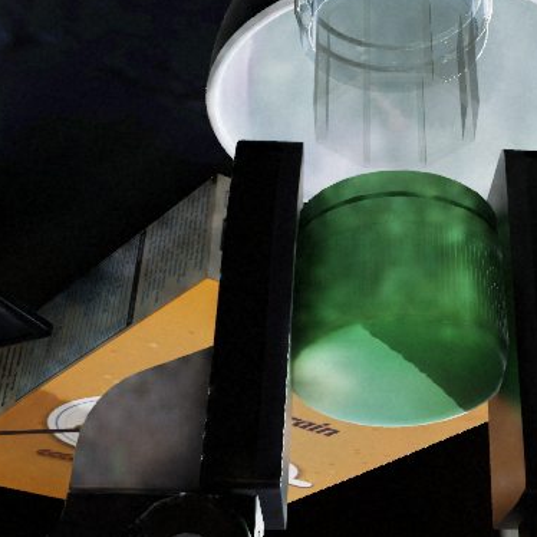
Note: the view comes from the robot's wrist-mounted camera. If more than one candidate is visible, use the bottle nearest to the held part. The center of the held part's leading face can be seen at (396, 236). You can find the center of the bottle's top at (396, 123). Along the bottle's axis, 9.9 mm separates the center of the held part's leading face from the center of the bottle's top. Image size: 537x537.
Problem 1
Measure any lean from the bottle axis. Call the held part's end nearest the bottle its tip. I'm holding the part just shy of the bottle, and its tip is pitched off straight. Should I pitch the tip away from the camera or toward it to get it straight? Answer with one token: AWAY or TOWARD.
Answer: TOWARD

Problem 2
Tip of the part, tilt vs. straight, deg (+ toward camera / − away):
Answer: -8°

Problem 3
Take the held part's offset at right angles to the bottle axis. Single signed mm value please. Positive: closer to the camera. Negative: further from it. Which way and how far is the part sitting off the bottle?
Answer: -9.4

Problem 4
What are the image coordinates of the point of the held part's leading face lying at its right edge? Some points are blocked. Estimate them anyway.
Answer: (500, 233)

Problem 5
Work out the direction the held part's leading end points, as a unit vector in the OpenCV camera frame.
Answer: [-0.05, -0.70, 0.71]

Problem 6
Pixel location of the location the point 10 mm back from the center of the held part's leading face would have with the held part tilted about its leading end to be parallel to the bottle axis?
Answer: (398, 313)

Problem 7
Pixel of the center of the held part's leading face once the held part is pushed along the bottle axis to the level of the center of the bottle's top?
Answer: (395, 166)
